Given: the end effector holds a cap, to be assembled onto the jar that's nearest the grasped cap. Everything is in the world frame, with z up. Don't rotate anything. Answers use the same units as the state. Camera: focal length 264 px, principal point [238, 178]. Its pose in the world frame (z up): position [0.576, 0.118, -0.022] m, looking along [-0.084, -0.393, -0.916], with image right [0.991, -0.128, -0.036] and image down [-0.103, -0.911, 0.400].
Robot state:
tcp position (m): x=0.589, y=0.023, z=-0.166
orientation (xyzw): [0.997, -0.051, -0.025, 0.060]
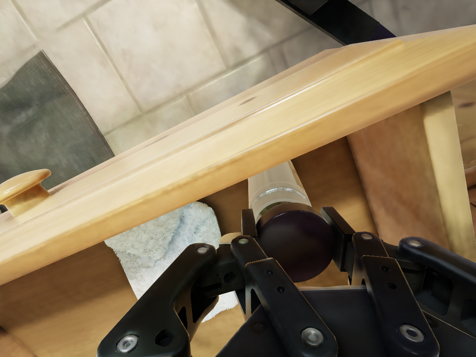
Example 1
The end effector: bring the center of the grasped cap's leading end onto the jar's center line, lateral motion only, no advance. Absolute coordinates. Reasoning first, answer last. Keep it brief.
Now at x=0.589, y=0.023, z=-0.166
Move by x=-0.003, y=0.001, z=0.000
x: 0.589 - 0.003 = 0.586
y: 0.023 + 0.001 = 0.024
z: -0.166 + 0.000 = -0.166
Answer: x=0.586, y=0.024, z=-0.166
